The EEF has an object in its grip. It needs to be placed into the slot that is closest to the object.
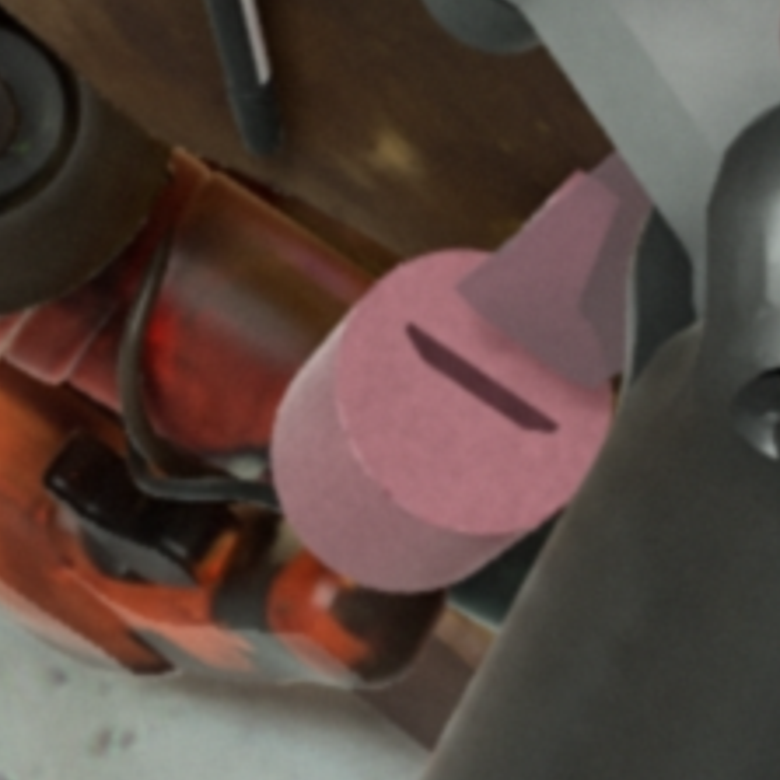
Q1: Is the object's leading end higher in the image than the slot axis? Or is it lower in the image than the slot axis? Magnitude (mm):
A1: 1.8 mm higher
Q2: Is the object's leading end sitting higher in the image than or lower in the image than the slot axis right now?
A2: higher
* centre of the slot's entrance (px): [479, 384]
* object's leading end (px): [522, 340]
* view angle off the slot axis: 29°
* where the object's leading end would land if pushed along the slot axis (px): [483, 376]
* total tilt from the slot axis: 4°
